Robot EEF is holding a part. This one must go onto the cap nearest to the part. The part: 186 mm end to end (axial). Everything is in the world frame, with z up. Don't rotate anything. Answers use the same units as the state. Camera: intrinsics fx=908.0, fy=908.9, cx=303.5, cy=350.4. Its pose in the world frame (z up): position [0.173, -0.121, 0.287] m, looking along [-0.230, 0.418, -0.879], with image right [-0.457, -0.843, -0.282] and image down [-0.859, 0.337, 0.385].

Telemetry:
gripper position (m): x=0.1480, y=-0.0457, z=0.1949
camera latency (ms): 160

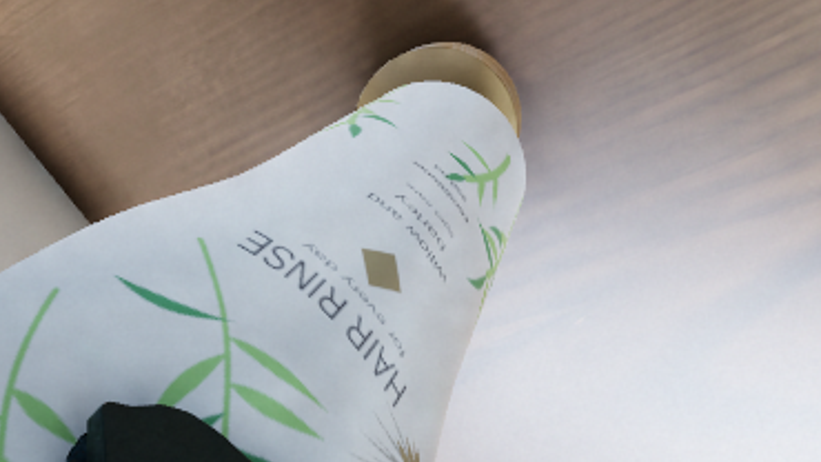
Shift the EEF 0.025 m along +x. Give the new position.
x=0.1730, y=-0.0457, z=0.1949
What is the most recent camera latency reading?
160 ms
